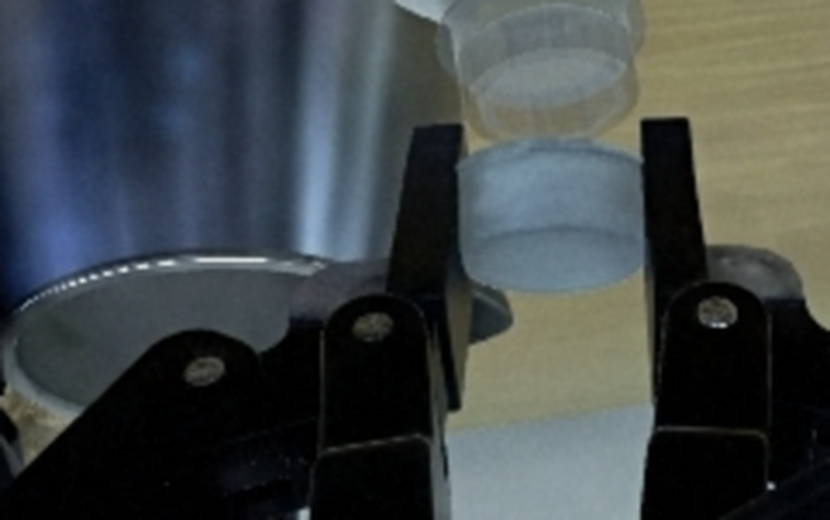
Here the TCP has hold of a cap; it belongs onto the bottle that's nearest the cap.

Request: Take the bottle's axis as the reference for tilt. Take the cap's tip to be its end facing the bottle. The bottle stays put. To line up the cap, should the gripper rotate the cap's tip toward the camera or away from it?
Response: Rotate the tip 6° away from the camera.

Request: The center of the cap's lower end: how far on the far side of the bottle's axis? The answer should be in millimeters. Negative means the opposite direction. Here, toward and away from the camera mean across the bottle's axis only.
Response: 2.2

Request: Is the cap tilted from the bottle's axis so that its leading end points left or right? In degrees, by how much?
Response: Right, 6 degrees

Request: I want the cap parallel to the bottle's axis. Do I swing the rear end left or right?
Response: Right

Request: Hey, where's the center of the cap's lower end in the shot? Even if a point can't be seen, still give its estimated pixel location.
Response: [551, 181]

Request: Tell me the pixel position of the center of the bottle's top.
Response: [552, 103]

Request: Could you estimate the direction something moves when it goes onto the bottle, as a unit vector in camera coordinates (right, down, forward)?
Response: [-0.16, -0.87, 0.47]

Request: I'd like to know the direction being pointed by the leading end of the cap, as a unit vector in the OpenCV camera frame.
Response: [-0.05, -0.92, 0.38]

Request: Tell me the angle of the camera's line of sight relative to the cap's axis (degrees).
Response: 66 degrees

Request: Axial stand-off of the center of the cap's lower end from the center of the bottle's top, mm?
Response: 11.4 mm

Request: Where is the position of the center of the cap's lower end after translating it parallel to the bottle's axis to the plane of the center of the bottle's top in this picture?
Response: [541, 113]

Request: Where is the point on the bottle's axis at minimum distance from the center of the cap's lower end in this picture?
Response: [563, 171]
